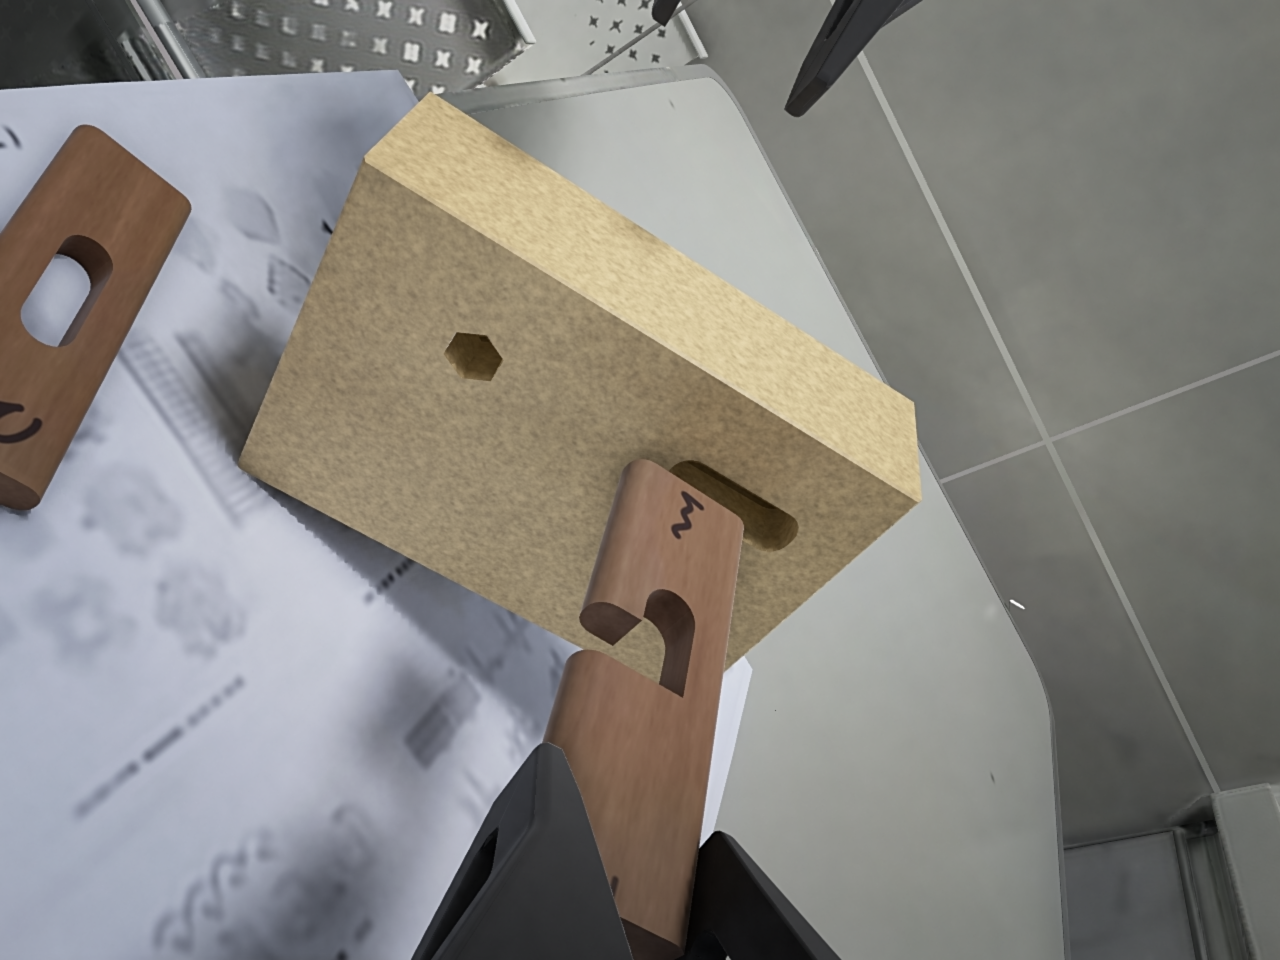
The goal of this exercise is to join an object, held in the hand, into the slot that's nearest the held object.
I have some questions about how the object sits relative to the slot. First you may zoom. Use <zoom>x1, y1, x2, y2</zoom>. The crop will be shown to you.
<zoom>240, 240, 940, 940</zoom>
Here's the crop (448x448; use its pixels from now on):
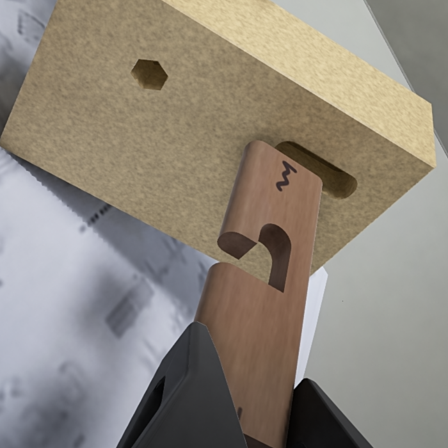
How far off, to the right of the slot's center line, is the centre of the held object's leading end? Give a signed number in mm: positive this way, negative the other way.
-10
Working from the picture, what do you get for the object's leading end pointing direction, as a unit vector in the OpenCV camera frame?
[0.17, -0.64, 0.75]
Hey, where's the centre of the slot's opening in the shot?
[314, 171]
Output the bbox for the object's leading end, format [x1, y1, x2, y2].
[243, 140, 322, 193]
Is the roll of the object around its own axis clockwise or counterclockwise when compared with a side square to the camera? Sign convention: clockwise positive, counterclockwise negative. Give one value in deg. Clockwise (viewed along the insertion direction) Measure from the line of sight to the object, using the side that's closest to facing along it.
27
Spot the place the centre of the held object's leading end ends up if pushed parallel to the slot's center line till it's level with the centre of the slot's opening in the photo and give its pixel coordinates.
[286, 154]
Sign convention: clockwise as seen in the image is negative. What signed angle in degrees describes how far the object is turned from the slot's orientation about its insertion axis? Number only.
-3
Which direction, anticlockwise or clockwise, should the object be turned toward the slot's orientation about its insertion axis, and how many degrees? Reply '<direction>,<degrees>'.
anticlockwise,3
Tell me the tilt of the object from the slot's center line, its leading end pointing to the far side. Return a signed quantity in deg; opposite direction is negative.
-1
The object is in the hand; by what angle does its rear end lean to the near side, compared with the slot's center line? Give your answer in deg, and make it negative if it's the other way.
-1
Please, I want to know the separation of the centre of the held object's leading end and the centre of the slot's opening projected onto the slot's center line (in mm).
7
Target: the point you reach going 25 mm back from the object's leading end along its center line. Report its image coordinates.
[271, 223]
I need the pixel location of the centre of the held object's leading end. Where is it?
[283, 167]
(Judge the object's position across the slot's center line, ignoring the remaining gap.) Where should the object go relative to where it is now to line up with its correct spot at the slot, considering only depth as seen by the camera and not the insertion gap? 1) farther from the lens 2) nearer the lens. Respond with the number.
1
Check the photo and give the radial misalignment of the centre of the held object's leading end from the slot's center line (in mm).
11
